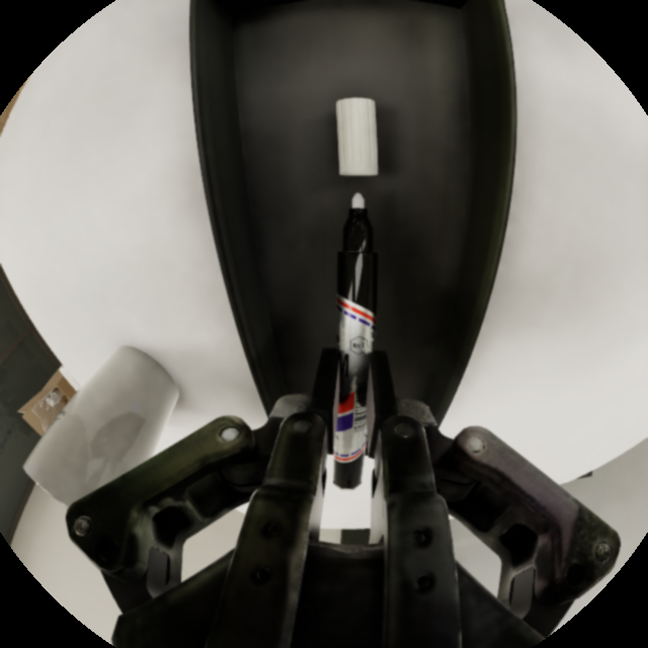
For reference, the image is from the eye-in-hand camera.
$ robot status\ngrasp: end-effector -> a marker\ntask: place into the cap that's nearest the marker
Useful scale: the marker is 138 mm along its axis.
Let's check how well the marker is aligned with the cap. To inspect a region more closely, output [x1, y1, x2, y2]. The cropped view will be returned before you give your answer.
[270, 140, 420, 290]
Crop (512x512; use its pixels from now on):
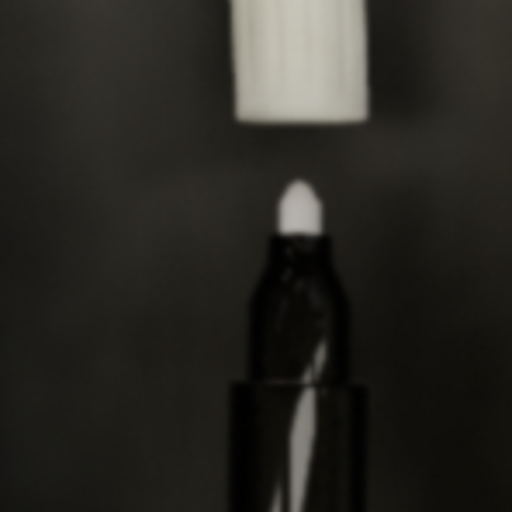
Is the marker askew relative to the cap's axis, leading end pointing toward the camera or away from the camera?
away
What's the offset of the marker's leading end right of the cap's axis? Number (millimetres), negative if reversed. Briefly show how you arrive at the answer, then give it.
Leading end at [299, 180], cap at [302, 119]
Gap along the axis ≈ 6.3 mm
Pushed straight in, it lands at [297, 121]
Its miss has a component of 4.6 px left
Scale that way ≈ 9.79 px/mm
Offset = 4.6 / 9.79 = 0.5 mm
So: -0.5
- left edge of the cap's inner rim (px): [246, 120]
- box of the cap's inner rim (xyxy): [247, 116, 358, 123]
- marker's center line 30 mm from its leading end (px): [298, 466]
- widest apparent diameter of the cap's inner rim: 111 px
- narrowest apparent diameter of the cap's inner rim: 7 px
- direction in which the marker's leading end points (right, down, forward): [-0.01, -0.95, -0.30]
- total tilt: 18°
